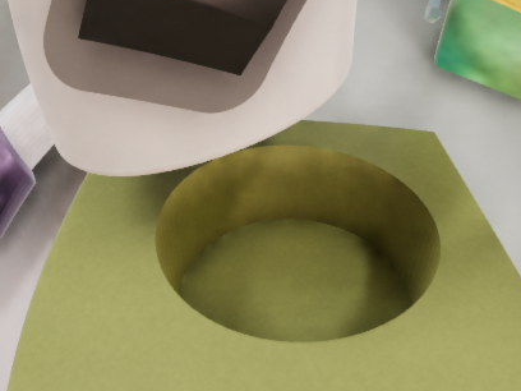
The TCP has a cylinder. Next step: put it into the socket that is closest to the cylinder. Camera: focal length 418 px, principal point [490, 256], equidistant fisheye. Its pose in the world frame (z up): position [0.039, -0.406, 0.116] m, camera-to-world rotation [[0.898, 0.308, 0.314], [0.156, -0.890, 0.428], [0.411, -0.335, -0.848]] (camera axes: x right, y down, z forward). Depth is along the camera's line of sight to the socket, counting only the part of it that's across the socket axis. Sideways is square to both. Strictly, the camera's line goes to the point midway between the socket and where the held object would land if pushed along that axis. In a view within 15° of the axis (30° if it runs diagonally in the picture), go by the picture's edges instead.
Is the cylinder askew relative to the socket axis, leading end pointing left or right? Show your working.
Leading end at [198, 73]
10 mm back along its center line: [191, 19]
If it were straight, that would be at [203, 16]
The difference has a component of 10.6 px left
At about 5.83 px/mm, that's 10.6 / 5.83 = 1.8 mm
Its back end leans asin(1.8 / 10) = 10° that way, so its leading end points right
Final answer: right

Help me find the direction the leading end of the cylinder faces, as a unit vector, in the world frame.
[0.21, -0.27, -0.94]

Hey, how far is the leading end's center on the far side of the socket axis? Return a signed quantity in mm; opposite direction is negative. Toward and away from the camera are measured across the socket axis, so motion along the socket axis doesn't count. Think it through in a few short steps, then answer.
Leading end at [198, 73], socket at [299, 218]
Gap along the axis ≈ 23.0 mm
Pushed straight in, it lands at [199, 185]
Its miss has a component of 35.9 px away from the camera
Scale that way ≈ 3.17 px/mm
Offset = 35.9 / 3.17 = 11.3 mm
Final answer: 11.3

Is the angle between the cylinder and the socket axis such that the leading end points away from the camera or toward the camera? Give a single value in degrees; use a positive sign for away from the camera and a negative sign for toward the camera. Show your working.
Leading end at [198, 73]
10 mm back along its center line: [191, 19]
If it were straight, that would be at [203, 16]
The difference has a component of 1.9 px toward the camera
At about 1.73 px/mm, that's 1.9 / 1.73 = 1.1 mm
Its back end leans asin(1.1 / 10) = 6° that way, so its leading end points away from the camera
Final answer: 6

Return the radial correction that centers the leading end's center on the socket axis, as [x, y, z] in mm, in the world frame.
[22.8, -0.8, 2.9]
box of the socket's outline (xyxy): [155, 145, 440, 342]
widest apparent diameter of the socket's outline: 286 px
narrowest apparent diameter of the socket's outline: 195 px
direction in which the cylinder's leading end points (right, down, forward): [-0.24, 0.62, 0.75]
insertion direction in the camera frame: [-0.35, 0.72, 0.60]
